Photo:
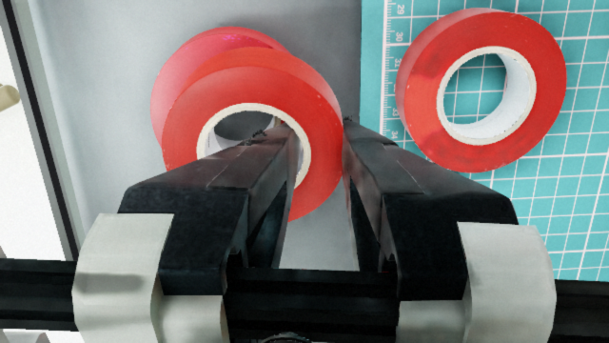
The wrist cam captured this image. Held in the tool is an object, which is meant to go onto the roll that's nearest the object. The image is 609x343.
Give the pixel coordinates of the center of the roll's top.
[232, 117]

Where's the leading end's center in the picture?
[259, 128]

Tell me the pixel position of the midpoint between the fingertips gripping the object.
[323, 137]

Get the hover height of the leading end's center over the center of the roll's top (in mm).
8.3 mm

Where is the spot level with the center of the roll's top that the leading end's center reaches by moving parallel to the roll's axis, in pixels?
[259, 121]

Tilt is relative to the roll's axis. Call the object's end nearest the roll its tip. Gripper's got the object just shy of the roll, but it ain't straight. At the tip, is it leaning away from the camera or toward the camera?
Toward

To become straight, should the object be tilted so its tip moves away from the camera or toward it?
It should be tilted so its tip moves away from the camera.
